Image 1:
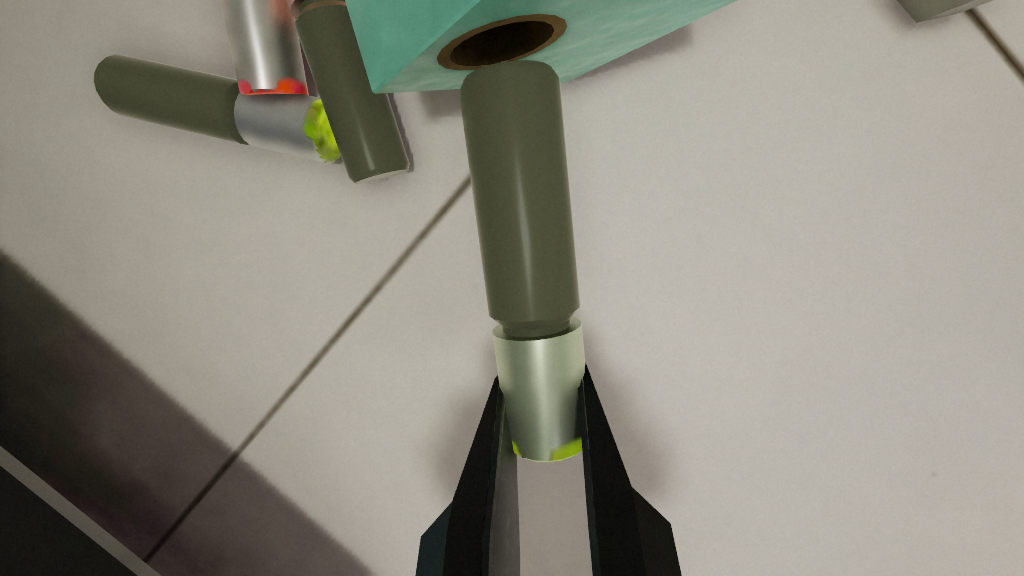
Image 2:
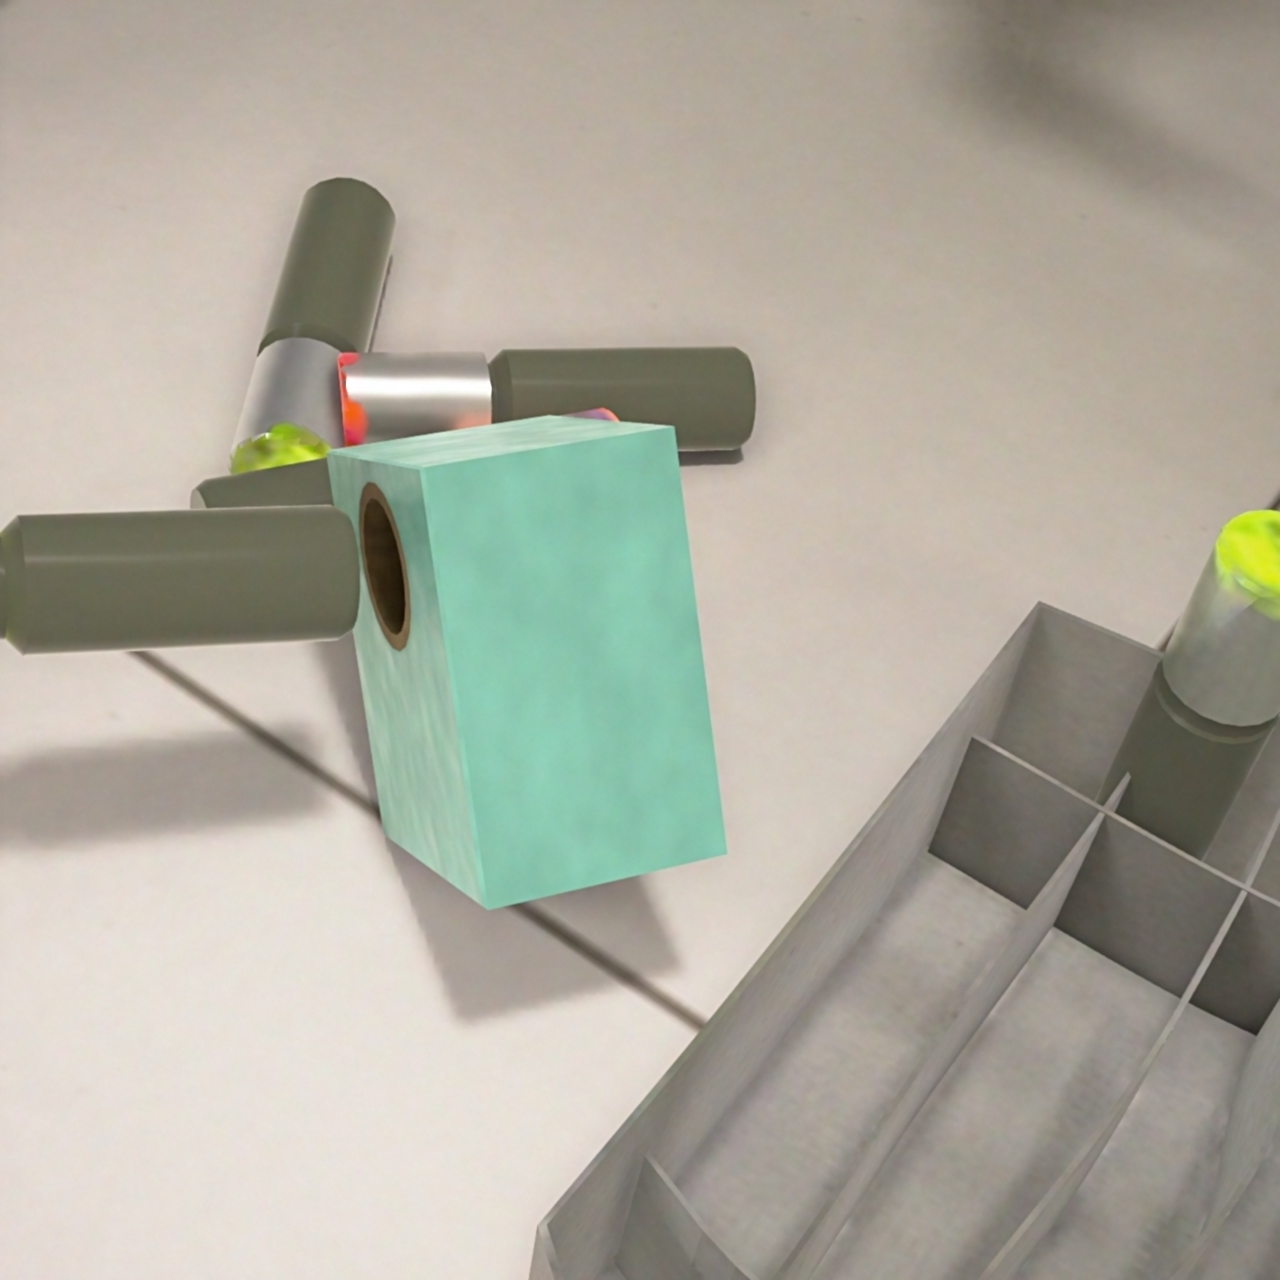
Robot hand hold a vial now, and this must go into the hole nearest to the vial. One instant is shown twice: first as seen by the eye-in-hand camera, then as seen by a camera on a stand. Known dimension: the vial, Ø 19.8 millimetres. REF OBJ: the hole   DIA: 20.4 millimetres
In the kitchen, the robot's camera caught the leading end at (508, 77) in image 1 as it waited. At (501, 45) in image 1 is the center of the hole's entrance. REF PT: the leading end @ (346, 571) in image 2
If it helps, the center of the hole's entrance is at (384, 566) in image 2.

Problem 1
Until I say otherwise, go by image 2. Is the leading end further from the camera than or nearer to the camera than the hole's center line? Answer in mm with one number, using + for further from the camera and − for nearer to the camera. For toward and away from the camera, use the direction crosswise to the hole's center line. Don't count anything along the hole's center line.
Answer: -0.2

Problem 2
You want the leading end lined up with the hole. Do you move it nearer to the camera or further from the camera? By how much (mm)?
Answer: 0.2 mm further

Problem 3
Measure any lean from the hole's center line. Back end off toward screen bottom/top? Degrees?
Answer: Toward screen top, 7°
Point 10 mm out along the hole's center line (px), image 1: (513, 100)
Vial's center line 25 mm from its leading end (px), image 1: (522, 206)
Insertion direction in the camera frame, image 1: [-0.23, -0.94, -0.24]
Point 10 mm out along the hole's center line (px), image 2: (318, 578)
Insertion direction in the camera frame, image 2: [0.92, -0.18, 0.34]
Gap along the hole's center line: 5.8 mm
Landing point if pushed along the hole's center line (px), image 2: (384, 565)
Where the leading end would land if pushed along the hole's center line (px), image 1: (501, 45)
